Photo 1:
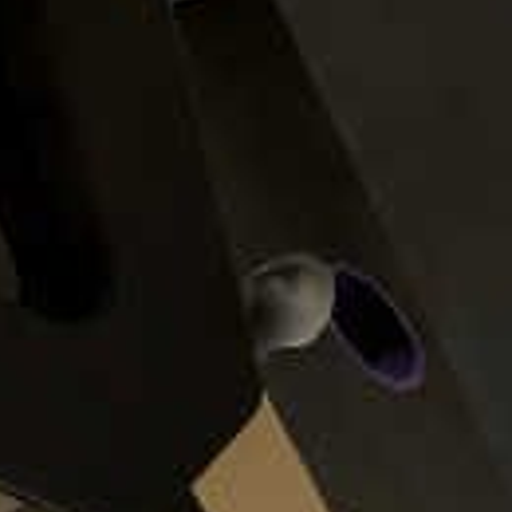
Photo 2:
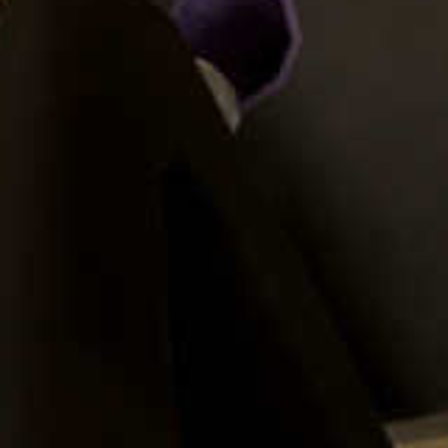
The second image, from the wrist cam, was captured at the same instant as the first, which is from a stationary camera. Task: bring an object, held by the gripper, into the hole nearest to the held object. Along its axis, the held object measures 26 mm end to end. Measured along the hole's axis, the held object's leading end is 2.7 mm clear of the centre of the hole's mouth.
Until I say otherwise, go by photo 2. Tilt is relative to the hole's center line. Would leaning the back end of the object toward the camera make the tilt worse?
No
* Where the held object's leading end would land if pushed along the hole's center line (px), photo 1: (340, 254)
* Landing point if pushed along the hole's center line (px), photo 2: (234, 124)
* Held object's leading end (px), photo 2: (219, 117)
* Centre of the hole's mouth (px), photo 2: (228, 38)
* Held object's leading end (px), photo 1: (314, 272)

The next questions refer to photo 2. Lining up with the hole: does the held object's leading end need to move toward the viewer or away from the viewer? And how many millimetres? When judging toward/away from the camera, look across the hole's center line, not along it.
3.9 mm away

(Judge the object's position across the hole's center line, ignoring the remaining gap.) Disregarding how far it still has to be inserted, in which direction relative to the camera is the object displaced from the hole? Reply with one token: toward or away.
toward
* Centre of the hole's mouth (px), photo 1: (369, 327)
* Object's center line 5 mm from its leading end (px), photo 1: (275, 314)

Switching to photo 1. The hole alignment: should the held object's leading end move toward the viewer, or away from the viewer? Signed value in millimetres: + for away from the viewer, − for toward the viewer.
3.5

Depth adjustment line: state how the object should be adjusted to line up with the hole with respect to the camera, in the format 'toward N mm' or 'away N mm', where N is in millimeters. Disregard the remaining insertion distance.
away 3.5 mm
